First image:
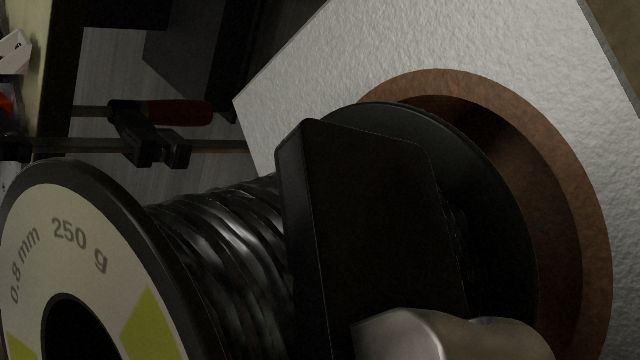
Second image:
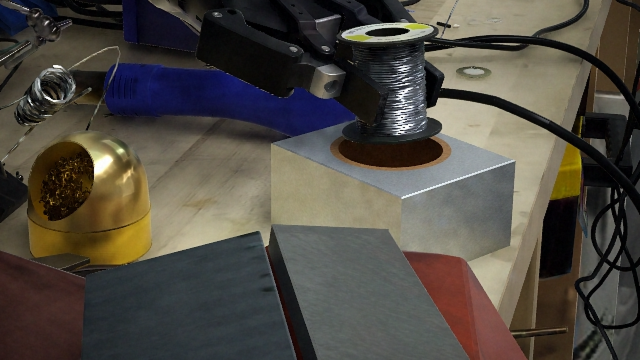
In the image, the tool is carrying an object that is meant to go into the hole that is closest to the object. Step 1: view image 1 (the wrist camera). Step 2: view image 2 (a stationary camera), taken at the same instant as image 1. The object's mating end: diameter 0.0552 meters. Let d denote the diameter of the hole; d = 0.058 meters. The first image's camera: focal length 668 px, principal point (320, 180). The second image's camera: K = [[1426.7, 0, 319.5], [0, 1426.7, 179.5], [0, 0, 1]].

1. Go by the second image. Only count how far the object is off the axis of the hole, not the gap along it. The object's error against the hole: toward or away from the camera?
Toward
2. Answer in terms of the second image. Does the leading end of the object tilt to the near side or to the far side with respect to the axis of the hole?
Near side
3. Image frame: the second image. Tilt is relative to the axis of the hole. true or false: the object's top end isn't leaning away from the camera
false
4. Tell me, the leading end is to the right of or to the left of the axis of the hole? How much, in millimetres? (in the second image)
0.5 mm right
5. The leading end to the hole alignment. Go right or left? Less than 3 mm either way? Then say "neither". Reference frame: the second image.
neither
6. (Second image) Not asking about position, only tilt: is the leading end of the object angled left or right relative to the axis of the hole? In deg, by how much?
5 degrees right
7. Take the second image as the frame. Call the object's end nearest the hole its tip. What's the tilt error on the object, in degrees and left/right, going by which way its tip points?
5° right
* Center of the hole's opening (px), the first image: (430, 254)
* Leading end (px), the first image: (389, 260)
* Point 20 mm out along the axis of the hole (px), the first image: (352, 275)
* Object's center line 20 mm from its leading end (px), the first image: (306, 296)
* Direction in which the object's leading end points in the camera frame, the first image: [0.70, -0.19, 0.69]
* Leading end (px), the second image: (392, 131)
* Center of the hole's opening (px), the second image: (390, 148)
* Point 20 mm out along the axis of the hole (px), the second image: (391, 114)
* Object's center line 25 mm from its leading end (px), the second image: (389, 86)
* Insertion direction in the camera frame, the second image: [-0.01, 0.93, 0.37]
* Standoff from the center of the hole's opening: 10.7 mm
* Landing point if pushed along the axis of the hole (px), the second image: (391, 149)
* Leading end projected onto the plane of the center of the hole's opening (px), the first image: (429, 250)
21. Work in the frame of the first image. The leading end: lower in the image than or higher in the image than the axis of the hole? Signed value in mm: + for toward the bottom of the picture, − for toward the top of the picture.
-0.8
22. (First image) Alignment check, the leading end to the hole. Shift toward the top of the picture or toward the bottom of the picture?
Down
